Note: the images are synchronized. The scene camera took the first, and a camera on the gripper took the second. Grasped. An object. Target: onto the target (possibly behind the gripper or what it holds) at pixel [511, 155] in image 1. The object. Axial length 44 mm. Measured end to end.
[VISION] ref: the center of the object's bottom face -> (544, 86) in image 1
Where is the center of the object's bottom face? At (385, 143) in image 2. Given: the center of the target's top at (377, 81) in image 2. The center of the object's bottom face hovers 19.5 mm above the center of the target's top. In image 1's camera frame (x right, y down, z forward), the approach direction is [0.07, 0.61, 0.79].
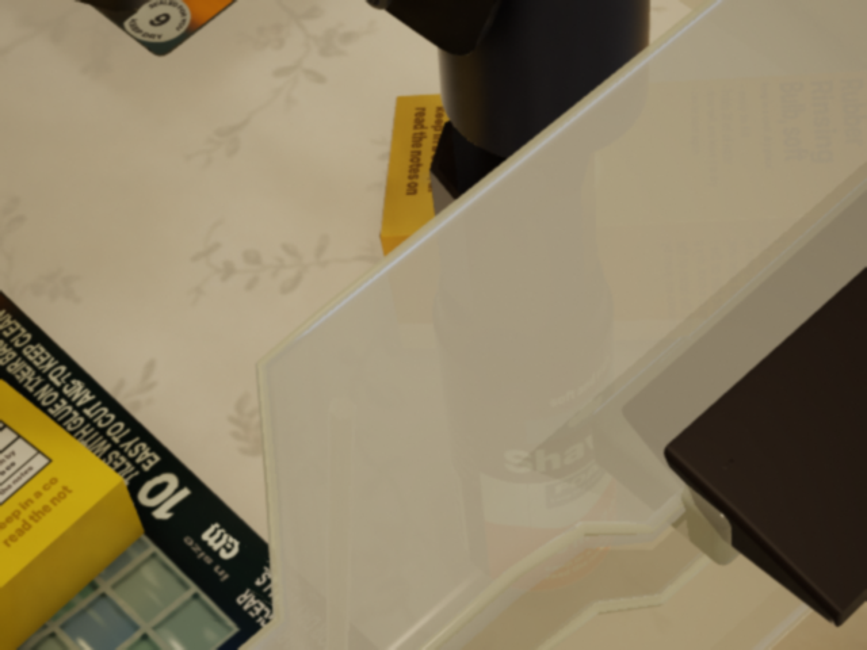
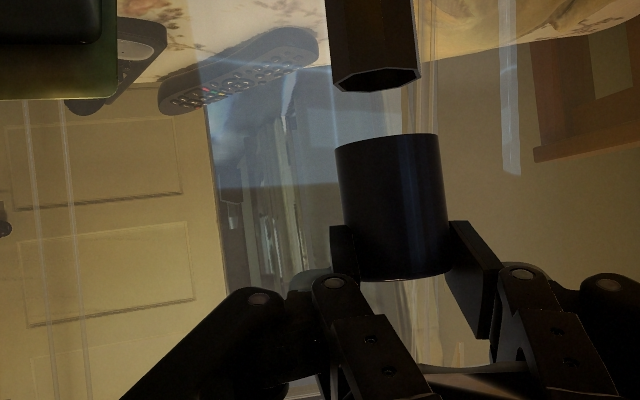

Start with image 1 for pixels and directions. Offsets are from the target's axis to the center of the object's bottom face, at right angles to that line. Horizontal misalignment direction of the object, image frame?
right

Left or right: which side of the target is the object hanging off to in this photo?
right

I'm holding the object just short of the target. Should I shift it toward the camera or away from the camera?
I should shift it away from the camera.

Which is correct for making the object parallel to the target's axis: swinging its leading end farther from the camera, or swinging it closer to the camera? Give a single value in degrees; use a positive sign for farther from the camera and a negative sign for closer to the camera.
1
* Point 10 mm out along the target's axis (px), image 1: (508, 116)
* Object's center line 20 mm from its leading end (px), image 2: (392, 202)
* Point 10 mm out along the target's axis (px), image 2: (381, 111)
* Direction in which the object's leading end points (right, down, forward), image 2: [-0.12, -0.99, 0.03]
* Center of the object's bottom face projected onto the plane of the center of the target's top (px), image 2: (379, 86)
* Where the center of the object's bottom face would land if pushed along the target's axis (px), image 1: (547, 164)
